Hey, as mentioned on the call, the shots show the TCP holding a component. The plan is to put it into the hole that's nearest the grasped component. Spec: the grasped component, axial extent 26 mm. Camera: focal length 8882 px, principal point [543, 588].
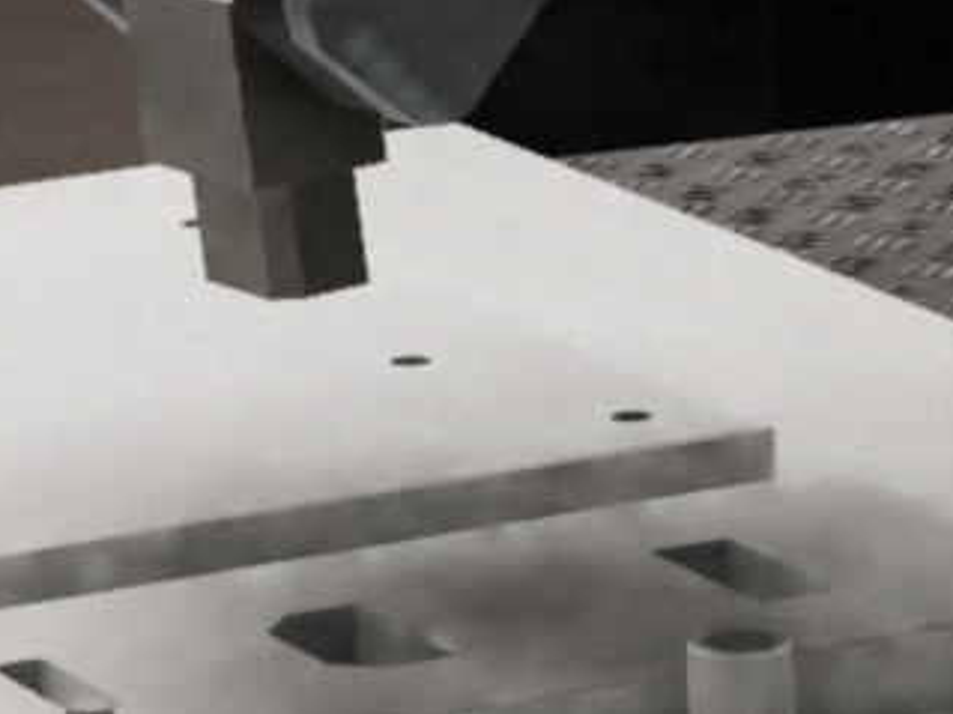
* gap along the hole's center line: 30.9 mm
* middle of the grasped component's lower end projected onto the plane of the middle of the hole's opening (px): [295, 639]
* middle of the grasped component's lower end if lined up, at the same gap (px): [339, 278]
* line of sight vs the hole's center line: 73.9 degrees
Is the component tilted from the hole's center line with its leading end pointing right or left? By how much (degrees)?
5.7 degrees right
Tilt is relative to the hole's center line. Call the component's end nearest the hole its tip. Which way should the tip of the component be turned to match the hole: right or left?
Left
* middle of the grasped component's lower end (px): [282, 280]
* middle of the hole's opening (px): [352, 637]
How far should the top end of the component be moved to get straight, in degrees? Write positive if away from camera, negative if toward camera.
-1.6°
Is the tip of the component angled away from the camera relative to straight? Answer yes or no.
no
